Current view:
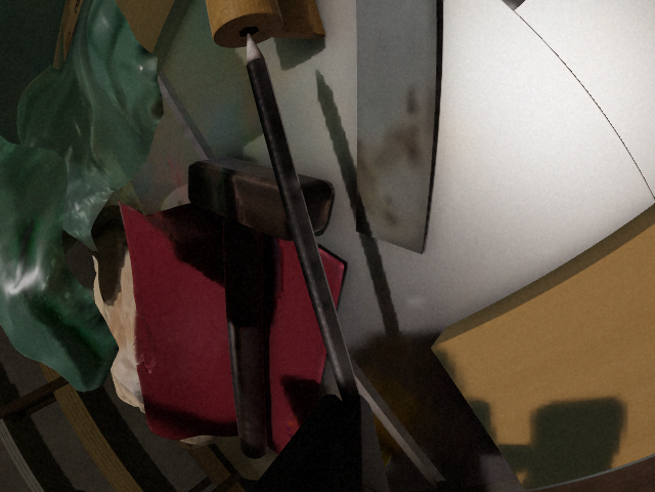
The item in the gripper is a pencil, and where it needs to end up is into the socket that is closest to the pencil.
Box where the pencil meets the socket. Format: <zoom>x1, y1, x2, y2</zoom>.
<zoom>180, 0, 310, 130</zoom>
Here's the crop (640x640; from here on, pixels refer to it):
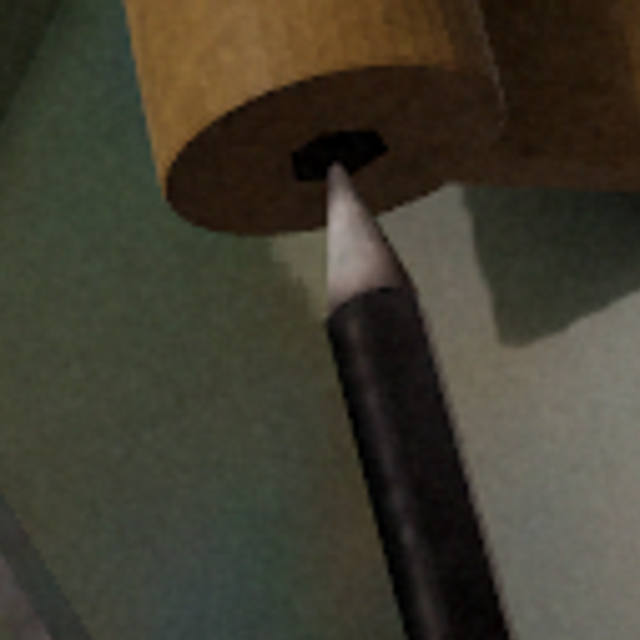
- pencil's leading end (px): (336, 166)
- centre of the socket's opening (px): (335, 155)
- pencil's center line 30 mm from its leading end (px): (433, 536)
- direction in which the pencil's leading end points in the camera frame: [-0.27, -0.96, -0.12]
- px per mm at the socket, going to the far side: 5.7
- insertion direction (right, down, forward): [-0.25, -0.95, -0.19]
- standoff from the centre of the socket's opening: 6 mm
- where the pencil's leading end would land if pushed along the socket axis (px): (320, 100)
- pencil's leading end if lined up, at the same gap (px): (350, 219)
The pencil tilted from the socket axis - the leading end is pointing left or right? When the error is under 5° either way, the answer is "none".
none
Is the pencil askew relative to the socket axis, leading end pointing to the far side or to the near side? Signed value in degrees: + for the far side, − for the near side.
+4
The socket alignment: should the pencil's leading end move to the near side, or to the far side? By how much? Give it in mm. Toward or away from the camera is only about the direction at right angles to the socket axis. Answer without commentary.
far side, 9 mm
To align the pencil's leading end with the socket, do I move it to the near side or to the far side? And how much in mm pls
far side, 9 mm
